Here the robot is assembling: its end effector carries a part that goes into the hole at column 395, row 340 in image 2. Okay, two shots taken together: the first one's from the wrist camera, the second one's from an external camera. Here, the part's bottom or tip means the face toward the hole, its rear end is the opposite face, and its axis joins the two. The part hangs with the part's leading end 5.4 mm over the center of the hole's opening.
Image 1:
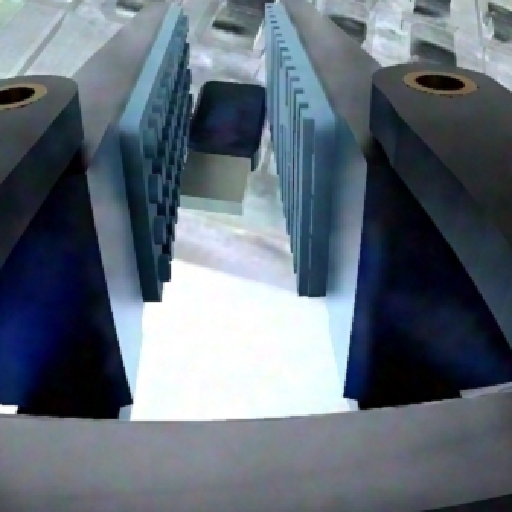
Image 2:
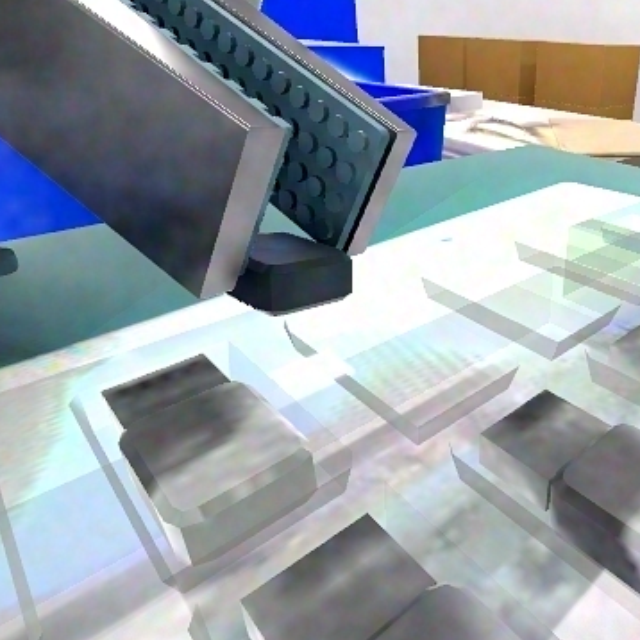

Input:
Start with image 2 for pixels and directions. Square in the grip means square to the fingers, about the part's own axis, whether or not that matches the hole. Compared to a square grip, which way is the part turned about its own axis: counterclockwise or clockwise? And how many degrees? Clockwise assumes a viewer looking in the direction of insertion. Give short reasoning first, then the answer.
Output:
Across its bottom, its midline runs from (215, 294) to (302, 276)
Square in the fingers, that would run from (220, 296) to (297, 275)
So it's rolled about 11° clockwise
So: 11° clockwise

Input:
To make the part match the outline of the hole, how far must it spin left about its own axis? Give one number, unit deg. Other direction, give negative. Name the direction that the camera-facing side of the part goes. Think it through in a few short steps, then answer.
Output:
Across its bottom, its midline runs from (215, 294) to (302, 276)
Matched to the hole, that would run from (212, 293) to (305, 277)
So it's rolled about 5° right
So: 5

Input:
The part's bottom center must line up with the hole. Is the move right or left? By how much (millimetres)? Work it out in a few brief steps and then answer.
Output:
Bottom at (261, 285), hole at (395, 340)
Gap along the axis ≈ 5.4 mm
Pushed straight in, it lands at (267, 315)
Its miss has a component of 124.6 px left
Scale that way ≈ 6.79 px/mm
Offset = 124.6 / 6.79 = 18.4 mm
So: 18.4 mm right

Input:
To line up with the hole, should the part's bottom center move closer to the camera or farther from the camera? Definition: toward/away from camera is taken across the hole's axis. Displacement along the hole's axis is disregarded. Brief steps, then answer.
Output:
Image 2: bottom at (261, 285), hole at (395, 340)
Image 1: bottom at (225, 155), hole at (204, 94)
Let g be the gap along the axis, d the offset away from image 2's camera, and s the offset to the right in image 2
s ≈ -18.4 mm
In image 2 it looks 10.3 mm out along the axis: 0.85 g + 0.52 d + 0.07 s = 10.3
In image 1 it looks -11.5 mm out along the axis: 0.71 g - 0.54 d + 0.45 s = -11.5
Solving: g = 5.5 mm, d = 13.2 mm
So: closer

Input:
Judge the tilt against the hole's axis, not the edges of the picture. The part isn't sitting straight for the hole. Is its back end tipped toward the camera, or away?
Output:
Away

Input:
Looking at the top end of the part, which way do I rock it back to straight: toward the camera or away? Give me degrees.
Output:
Toward the camera, 7°

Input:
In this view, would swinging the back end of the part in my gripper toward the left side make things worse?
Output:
No

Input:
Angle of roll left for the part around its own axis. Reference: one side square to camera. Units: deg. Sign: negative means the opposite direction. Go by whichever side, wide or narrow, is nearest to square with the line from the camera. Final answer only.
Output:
-29
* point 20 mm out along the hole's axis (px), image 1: (213, 27)
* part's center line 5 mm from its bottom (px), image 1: (223, 139)
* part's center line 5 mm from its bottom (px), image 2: (260, 253)
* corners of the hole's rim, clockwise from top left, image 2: (277, 321), (381, 285), (525, 361), (417, 426)
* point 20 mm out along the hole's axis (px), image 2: (388, 213)
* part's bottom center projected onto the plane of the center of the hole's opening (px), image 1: (222, 171)

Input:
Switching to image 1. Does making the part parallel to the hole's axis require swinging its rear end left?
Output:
no

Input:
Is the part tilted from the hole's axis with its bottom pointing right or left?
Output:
right
